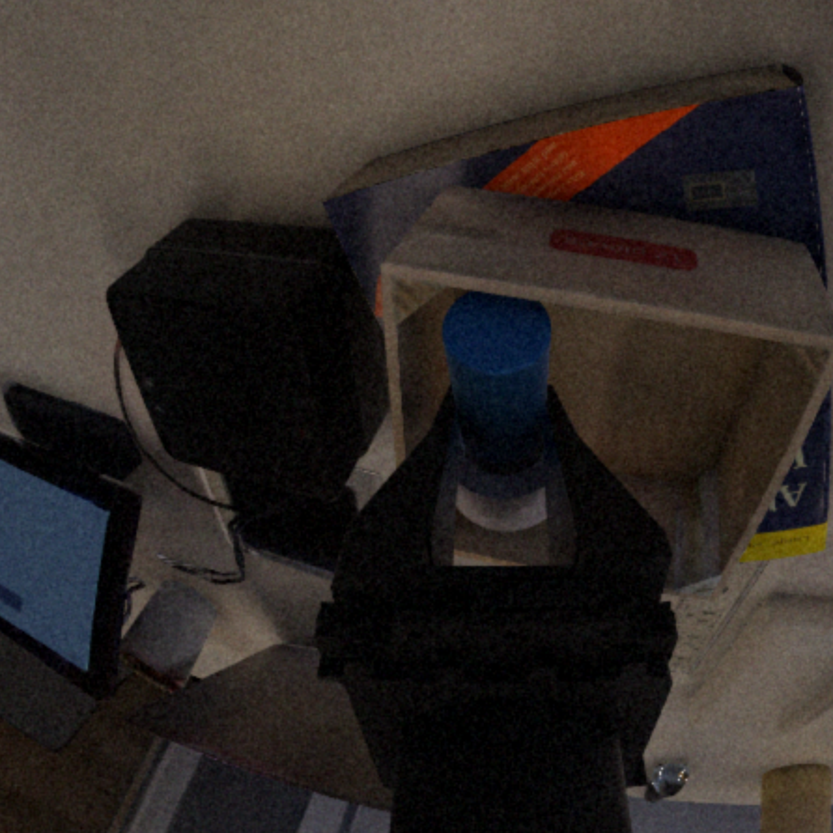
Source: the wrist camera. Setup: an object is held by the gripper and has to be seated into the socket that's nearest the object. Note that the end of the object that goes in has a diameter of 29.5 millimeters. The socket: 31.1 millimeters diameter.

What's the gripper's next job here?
Shift the object 1.6 mm to the near side. Then guide it straight in.
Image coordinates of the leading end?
(502, 425)
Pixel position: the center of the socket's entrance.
(504, 434)
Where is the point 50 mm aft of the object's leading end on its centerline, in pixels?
(497, 346)
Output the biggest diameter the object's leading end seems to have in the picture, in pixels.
84 px
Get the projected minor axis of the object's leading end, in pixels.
75 px
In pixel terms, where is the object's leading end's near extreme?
(505, 464)
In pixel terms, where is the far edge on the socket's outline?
(500, 397)
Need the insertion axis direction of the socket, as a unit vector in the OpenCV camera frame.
[0.02, 0.58, 0.81]
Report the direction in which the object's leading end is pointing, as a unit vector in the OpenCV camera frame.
[0.01, 0.56, 0.83]
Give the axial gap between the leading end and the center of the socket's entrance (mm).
4.3 mm
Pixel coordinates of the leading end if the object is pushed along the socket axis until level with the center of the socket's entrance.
(502, 430)
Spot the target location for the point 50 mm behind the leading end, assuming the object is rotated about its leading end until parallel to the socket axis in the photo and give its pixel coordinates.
(495, 343)
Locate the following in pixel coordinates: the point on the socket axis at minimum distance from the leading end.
(503, 429)
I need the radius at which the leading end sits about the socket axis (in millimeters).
1.6 mm
